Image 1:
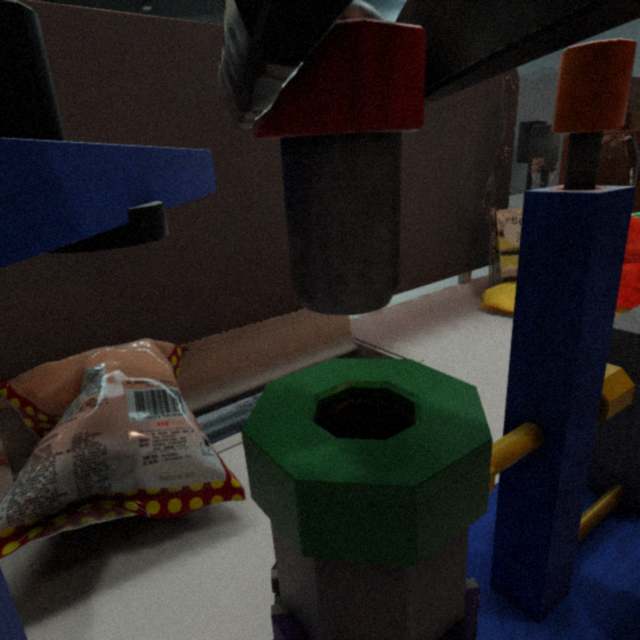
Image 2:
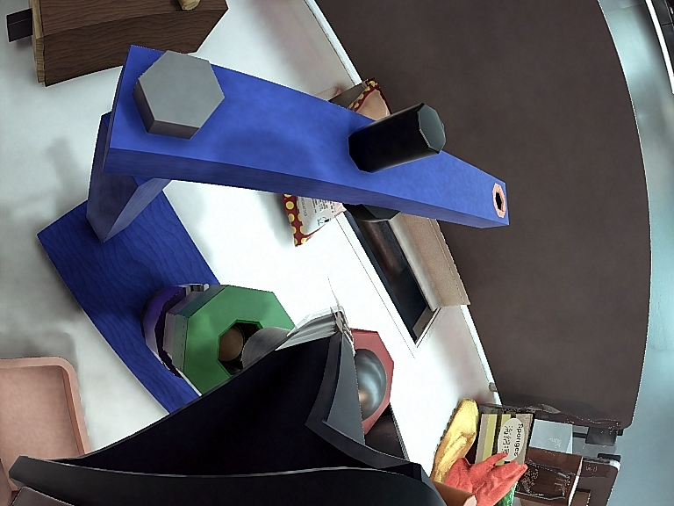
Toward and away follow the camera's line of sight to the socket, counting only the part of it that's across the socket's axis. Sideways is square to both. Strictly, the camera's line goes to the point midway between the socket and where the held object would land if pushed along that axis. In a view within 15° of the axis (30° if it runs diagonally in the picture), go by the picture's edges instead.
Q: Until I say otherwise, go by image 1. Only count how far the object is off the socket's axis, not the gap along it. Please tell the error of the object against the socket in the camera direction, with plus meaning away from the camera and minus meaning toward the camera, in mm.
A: -7.5 mm
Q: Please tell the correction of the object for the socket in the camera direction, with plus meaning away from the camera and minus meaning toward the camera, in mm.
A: +7.5 mm
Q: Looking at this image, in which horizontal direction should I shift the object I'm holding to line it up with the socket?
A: To the right.
